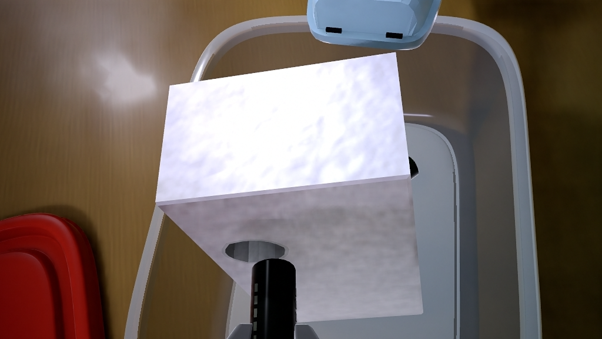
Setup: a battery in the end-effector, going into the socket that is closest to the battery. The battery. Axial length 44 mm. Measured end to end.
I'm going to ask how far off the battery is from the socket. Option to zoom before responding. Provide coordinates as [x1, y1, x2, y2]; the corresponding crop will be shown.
[200, 129, 410, 339]
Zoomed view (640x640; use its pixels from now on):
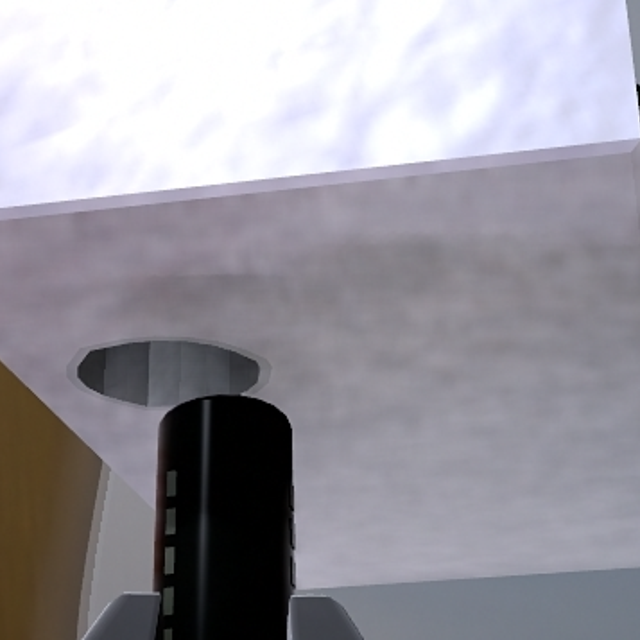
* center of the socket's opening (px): [166, 374]
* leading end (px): [225, 410]
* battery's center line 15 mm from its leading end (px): [223, 594]
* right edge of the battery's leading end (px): [289, 411]
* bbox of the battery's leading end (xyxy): [160, 377, 289, 441]
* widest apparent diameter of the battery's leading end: 129 px
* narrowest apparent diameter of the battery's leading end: 64 px
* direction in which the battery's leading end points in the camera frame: [-0.02, -0.77, 0.63]
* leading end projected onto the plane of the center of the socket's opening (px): [225, 340]
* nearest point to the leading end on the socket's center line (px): [165, 442]
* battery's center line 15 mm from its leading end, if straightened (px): [222, 606]

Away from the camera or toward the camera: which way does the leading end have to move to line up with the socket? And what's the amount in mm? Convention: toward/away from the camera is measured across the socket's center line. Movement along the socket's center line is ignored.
away, 8 mm

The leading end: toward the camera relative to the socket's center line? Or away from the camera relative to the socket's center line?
toward

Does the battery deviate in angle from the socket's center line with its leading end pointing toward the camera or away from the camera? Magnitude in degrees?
away, 10°

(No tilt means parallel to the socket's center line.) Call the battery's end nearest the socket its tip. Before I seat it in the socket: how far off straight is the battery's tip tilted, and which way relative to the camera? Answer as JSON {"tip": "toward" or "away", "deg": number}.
{"tip": "away", "deg": 10}
